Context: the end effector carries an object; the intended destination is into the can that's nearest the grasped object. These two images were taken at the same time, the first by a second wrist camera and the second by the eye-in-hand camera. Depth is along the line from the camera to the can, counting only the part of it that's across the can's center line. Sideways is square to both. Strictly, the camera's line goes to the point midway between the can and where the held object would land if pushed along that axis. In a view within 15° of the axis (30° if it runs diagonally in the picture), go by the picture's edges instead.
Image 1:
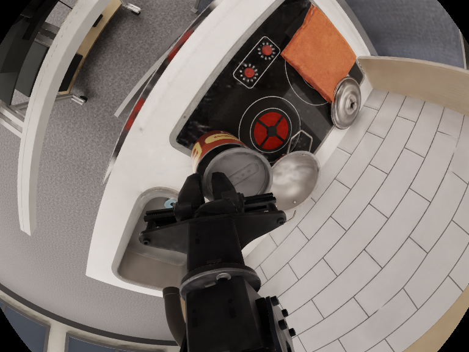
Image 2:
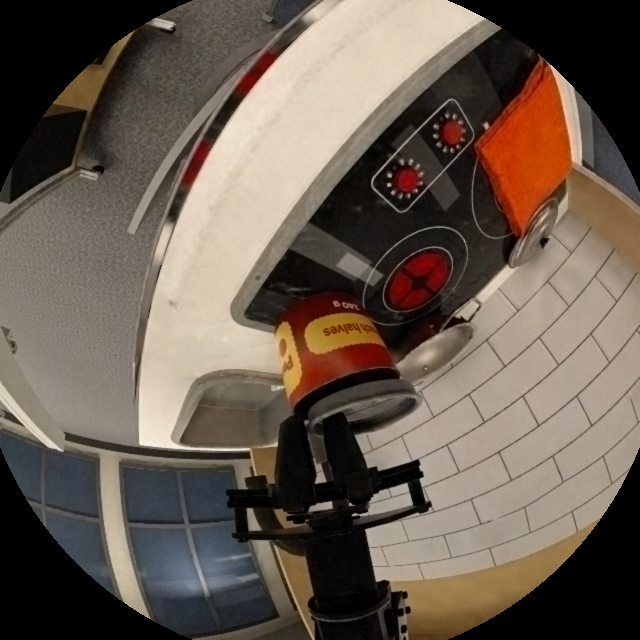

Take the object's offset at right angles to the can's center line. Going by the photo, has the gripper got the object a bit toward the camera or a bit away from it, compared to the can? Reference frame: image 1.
A bit away from the camera, 4.4 mm.
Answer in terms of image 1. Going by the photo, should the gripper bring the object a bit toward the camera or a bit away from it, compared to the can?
A bit toward the camera, 4.4 mm.
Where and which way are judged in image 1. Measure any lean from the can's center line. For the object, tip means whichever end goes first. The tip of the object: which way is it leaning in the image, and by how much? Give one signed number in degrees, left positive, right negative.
-6°
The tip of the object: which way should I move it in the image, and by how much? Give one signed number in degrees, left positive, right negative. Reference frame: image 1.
6°
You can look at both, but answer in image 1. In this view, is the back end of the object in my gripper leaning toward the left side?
Yes
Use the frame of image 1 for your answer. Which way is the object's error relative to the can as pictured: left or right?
Right
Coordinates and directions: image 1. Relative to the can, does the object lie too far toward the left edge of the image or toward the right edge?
It lies too far toward the right edge.
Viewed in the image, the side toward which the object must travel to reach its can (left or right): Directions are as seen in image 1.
Left
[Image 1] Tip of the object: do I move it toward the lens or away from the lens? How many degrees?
Toward the lens, 4°
